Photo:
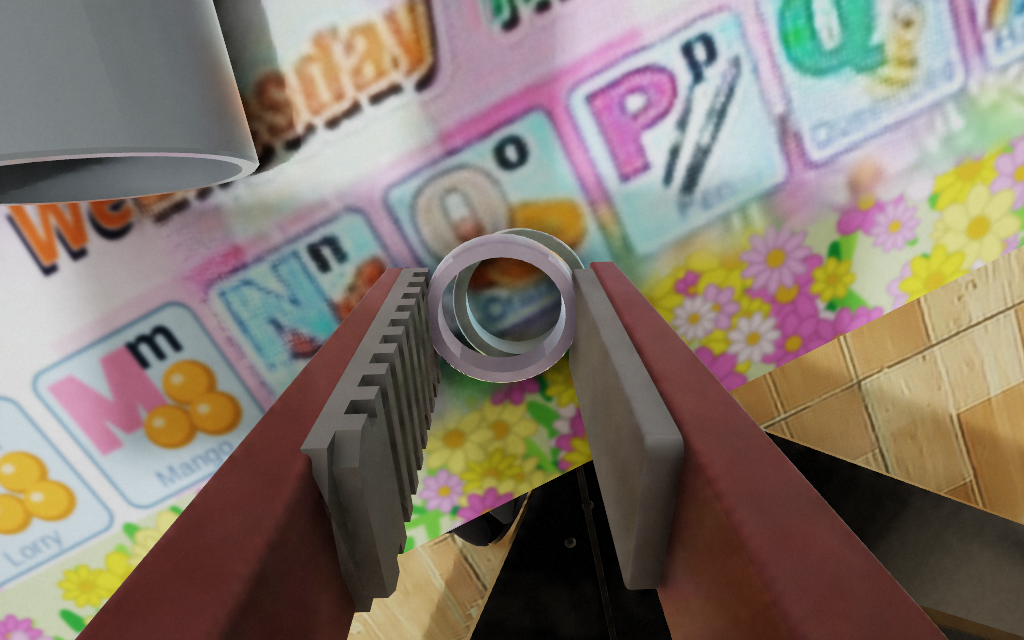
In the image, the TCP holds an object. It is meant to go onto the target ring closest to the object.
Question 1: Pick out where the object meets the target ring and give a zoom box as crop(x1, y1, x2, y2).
crop(360, 170, 650, 460)
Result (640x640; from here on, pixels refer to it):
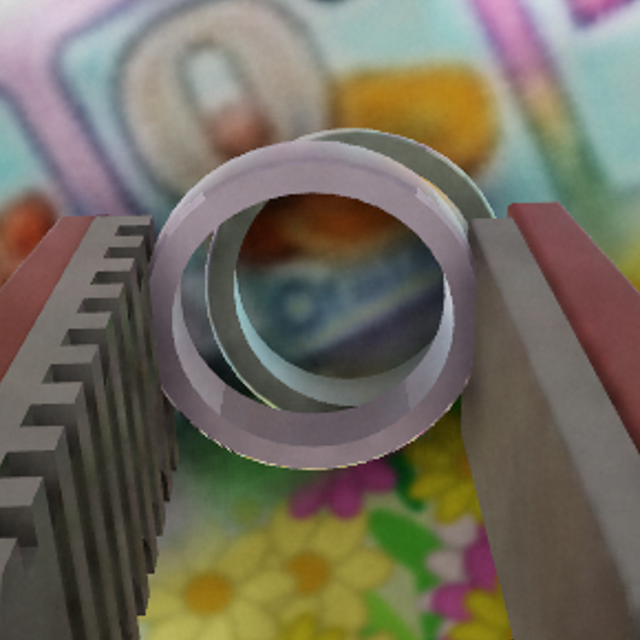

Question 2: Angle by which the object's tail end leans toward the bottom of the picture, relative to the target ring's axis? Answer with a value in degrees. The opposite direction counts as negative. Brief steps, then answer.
Leading end at (313, 299)
10 mm back along its center line: (313, 361)
If it were straight, that would be at (322, 328)
The difference has a component of 33.9 px toward the bottom of the picture
At about 15.13 px/mm, that's 33.9 / 15.13 = 2.2 mm
Its tail end leans asin(2.2 / 10) = 13° that way, so its leading end points toward the top of the picture
Answer: 13

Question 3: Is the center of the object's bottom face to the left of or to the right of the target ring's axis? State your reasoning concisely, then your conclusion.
Leading end at (313, 299), target ring at (359, 286)
Gap along the axis ≈ 5.9 mm
Pushed straight on, it lands at (308, 285)
Its miss has a component of 50.4 px to the left
Scale that way ≈ 12.54 px/mm
Offset = 50.4 / 12.54 = 4.0 mm
Answer: left
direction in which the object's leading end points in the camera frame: [-0.02, -0.43, 0.90]
